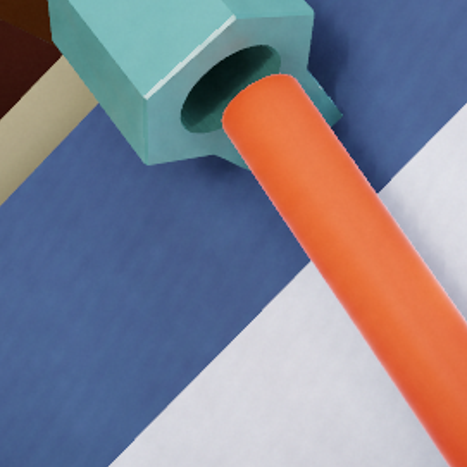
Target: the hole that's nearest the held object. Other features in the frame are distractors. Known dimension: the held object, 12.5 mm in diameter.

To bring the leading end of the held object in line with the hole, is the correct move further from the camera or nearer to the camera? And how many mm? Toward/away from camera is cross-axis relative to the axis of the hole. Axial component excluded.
3.7 mm nearer
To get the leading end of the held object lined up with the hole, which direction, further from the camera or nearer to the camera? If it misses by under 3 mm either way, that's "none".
nearer
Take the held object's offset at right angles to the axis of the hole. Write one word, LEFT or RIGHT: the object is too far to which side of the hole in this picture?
RIGHT
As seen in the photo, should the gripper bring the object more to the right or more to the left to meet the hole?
It should bring it more to the left.
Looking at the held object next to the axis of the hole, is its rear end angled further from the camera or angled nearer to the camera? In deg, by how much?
3° further
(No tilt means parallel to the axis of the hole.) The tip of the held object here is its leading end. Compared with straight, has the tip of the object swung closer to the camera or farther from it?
closer
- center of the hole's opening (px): (231, 89)
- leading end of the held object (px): (256, 99)
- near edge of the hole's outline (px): (212, 67)
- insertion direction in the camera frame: [-0.60, -0.65, 0.46]
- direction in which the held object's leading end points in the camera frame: [-0.55, -0.72, 0.42]
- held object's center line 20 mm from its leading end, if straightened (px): (339, 199)
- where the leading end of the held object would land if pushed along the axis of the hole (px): (249, 91)
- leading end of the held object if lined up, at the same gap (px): (238, 98)
